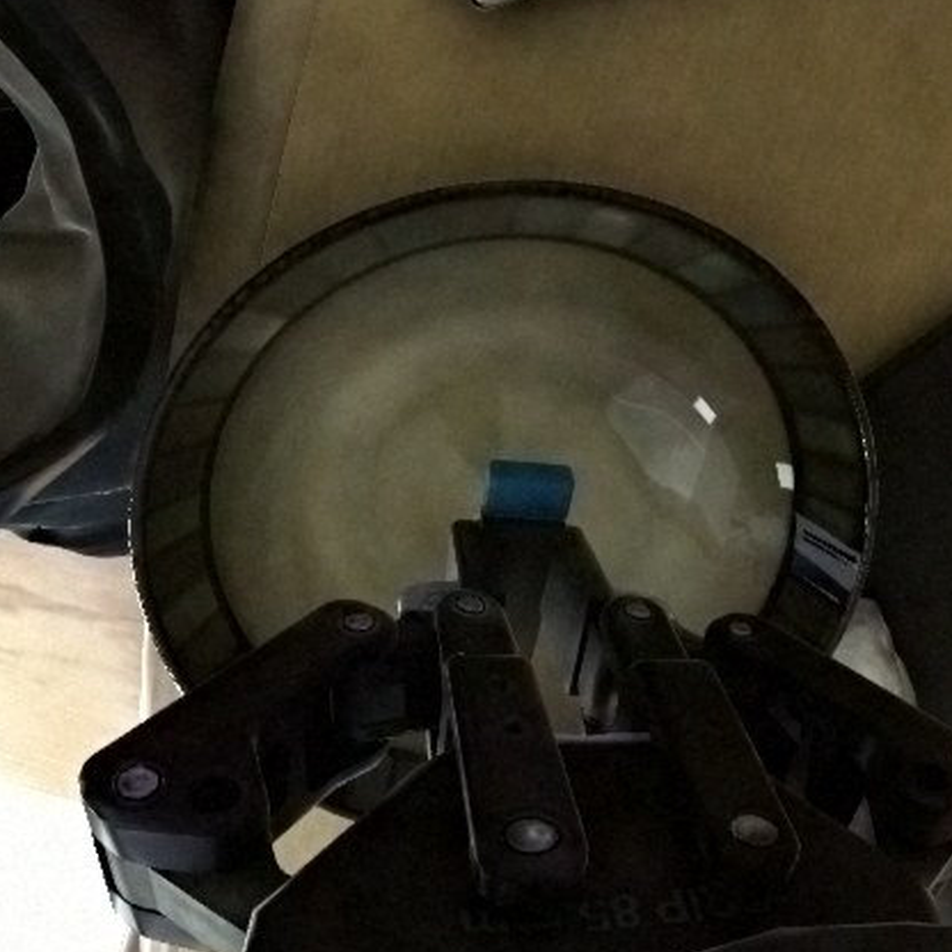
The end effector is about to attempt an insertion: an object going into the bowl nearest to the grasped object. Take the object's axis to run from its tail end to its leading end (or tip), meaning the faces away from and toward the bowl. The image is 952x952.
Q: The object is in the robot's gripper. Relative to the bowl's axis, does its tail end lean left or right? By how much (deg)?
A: left, 1.8 deg
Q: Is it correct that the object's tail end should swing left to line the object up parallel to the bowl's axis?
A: no
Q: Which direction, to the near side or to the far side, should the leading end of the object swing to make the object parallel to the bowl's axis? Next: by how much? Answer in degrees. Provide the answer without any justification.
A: far side, 8.6 deg
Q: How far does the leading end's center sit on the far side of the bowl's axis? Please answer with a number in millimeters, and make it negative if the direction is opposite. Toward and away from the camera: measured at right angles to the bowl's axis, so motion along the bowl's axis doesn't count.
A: -8.5
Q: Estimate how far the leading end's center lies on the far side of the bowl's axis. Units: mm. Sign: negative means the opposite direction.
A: -8.5
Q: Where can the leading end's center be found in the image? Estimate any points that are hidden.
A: (506, 586)
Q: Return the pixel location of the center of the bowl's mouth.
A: (518, 597)
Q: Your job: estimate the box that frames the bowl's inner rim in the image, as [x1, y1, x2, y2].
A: [142, 200, 866, 837]
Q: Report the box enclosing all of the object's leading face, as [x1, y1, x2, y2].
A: [452, 456, 572, 685]
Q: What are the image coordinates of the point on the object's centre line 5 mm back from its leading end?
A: (507, 600)
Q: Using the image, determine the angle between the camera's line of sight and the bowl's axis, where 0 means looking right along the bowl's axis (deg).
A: 34.8 deg
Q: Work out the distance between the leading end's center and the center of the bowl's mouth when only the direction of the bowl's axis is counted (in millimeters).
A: 6.8 mm
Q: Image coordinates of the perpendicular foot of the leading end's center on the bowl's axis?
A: (521, 612)
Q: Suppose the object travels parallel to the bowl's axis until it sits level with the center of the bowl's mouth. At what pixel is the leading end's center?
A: (503, 570)
